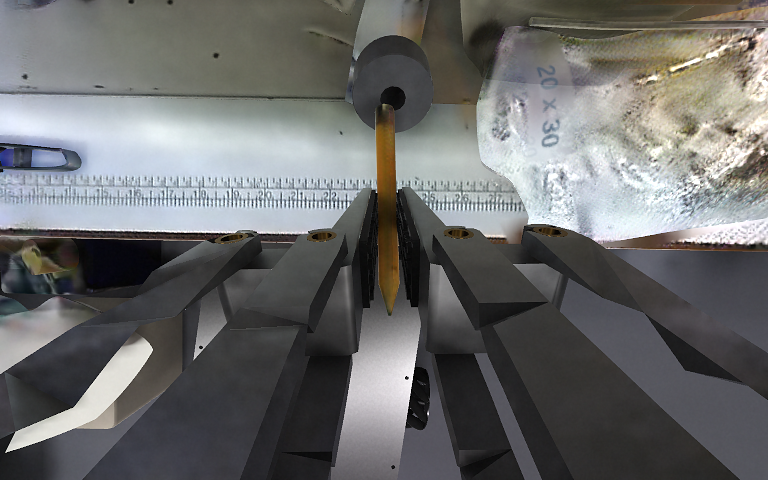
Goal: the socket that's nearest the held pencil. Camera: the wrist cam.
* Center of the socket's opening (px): (392, 99)
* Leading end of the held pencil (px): (384, 109)
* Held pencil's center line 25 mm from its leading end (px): (385, 146)
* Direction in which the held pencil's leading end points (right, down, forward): [-0.02, -0.97, 0.23]
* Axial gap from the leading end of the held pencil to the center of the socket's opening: 8.7 mm
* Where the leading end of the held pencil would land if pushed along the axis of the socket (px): (384, 100)
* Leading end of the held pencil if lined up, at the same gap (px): (393, 108)
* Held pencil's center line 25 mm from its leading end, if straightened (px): (385, 137)

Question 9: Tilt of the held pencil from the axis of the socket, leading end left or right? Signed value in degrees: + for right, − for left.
1

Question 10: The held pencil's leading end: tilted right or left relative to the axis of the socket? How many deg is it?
1° right

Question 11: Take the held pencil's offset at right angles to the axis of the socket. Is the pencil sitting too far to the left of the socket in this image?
Yes

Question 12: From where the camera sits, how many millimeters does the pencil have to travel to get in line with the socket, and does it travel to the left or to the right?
5.4 mm, to the right

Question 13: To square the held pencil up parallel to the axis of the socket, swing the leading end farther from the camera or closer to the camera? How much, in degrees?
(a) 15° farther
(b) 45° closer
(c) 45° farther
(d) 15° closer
a

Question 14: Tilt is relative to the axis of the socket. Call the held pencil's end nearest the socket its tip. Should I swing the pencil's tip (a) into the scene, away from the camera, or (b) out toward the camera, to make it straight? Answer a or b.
a
